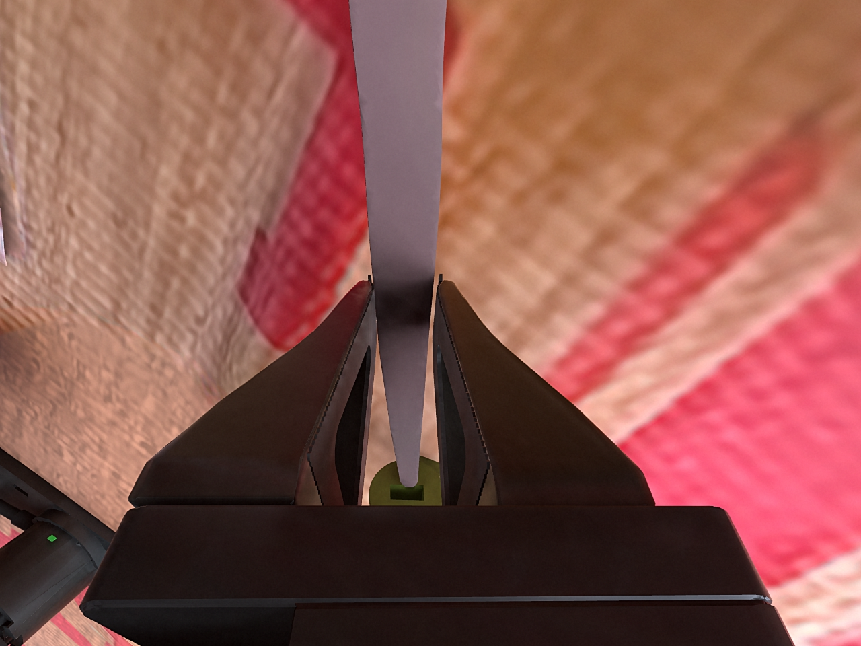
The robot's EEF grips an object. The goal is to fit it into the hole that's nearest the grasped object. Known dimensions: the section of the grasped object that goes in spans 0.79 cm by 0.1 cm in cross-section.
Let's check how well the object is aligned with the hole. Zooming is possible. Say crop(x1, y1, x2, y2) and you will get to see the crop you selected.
crop(360, 420, 470, 530)
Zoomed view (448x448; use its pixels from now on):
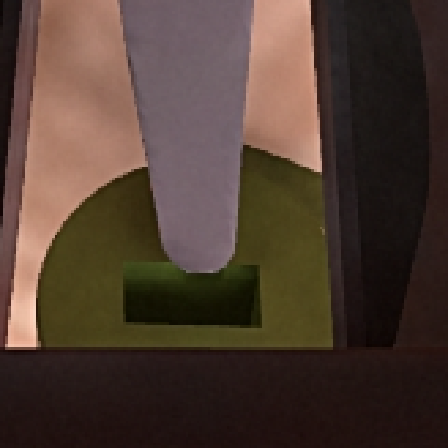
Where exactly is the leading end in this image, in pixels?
(199, 271)
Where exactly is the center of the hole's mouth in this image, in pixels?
(191, 293)
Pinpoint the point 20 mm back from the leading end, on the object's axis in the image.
(197, 122)
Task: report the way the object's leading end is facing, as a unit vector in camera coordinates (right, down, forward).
[-0.02, 0.84, 0.54]
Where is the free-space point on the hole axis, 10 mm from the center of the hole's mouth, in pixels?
(196, 235)
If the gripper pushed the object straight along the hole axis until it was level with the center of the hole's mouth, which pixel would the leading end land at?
(198, 275)
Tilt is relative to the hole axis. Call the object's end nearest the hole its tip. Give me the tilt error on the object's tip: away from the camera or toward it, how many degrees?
Toward the camera, 8°
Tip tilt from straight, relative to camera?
8° toward the camera.
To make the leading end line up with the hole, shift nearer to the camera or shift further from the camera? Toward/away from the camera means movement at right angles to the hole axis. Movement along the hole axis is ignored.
Nearer
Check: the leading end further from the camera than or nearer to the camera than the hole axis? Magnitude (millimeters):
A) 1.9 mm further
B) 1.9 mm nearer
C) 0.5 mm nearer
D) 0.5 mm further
A
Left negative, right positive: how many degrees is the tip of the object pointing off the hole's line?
4°
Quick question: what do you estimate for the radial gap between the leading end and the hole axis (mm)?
1.9
